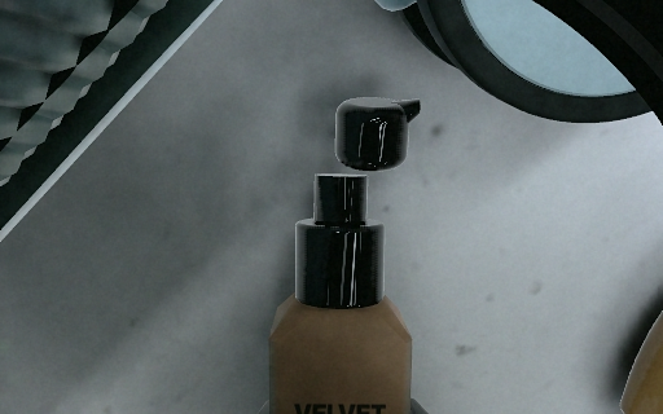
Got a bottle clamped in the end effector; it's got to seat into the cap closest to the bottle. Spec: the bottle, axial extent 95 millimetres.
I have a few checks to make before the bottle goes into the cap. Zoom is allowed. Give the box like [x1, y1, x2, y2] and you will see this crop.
[200, 130, 450, 380]
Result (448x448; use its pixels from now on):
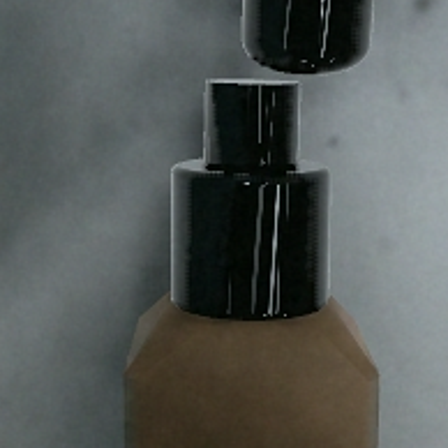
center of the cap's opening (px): [304, 60]
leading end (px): [252, 81]
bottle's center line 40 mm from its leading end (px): [249, 408]
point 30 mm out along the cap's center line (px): [294, 289]
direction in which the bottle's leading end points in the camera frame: [0.01, -1.00, -0.10]
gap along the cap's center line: 3.2 mm
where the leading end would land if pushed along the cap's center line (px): [253, 55]
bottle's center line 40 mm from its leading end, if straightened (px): [244, 372]
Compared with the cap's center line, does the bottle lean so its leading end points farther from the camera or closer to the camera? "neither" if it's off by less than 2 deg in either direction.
farther
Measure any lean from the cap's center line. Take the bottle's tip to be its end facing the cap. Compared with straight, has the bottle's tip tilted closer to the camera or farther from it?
Farther from the camera.
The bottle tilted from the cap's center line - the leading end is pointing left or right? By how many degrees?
left, 1 deg
